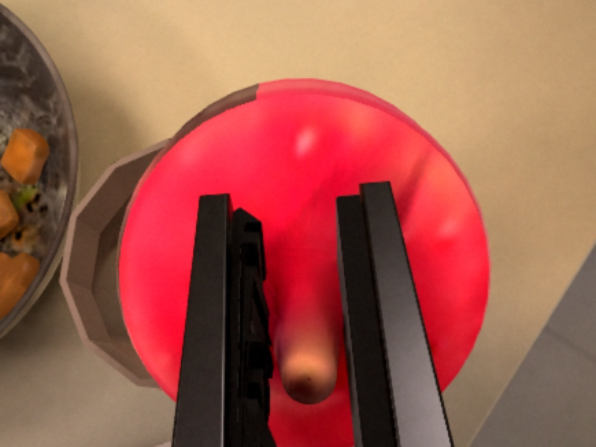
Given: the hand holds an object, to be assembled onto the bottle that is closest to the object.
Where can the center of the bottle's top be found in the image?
(189, 259)
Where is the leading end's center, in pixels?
(299, 247)
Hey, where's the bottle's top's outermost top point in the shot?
(192, 136)
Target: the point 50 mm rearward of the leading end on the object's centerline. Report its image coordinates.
(302, 339)
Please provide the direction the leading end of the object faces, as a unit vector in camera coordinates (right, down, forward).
[0.03, -0.17, 0.98]
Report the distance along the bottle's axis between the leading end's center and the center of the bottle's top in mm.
Hard to tell when looking along the axis: about 7 to 22 mm. A look from the side would settle it.
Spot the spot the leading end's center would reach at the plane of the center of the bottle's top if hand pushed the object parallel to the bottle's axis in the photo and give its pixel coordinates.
(299, 262)
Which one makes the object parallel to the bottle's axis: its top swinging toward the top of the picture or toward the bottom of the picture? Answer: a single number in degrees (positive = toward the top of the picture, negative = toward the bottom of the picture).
23
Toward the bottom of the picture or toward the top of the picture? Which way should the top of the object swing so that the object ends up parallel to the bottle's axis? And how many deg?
up, 23 degrees
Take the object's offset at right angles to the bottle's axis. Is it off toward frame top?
No
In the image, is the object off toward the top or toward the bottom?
Bottom
